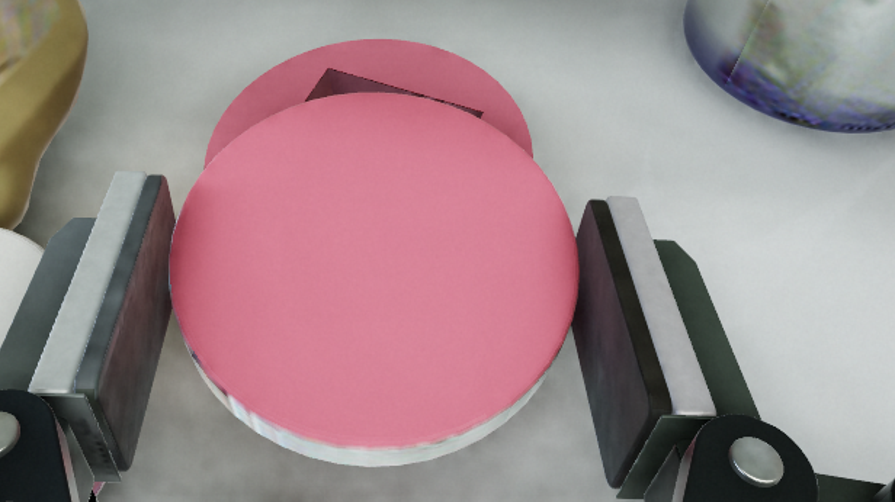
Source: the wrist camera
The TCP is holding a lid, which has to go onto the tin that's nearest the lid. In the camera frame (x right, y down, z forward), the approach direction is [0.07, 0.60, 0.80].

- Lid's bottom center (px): [374, 264]
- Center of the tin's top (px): [366, 149]
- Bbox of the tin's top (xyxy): [203, 38, 533, 296]
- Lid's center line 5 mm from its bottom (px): [374, 249]
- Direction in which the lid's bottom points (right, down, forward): [-0.02, 0.58, 0.81]
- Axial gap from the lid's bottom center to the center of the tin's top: 6 mm
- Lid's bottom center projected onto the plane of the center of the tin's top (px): [376, 280]
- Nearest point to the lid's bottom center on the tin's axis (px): [364, 131]
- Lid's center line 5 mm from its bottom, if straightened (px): [372, 248]

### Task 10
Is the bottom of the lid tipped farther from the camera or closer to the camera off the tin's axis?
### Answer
Farther

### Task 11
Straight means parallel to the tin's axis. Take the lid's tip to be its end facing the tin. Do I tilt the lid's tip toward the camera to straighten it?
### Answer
Yes.

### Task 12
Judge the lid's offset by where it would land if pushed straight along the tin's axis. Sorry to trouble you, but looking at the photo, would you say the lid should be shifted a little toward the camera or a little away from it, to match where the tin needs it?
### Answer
away

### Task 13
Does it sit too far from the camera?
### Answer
No.

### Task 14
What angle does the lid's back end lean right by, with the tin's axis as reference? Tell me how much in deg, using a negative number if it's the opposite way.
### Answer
5

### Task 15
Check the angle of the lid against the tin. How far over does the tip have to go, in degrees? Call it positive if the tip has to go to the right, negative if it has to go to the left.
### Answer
+5°
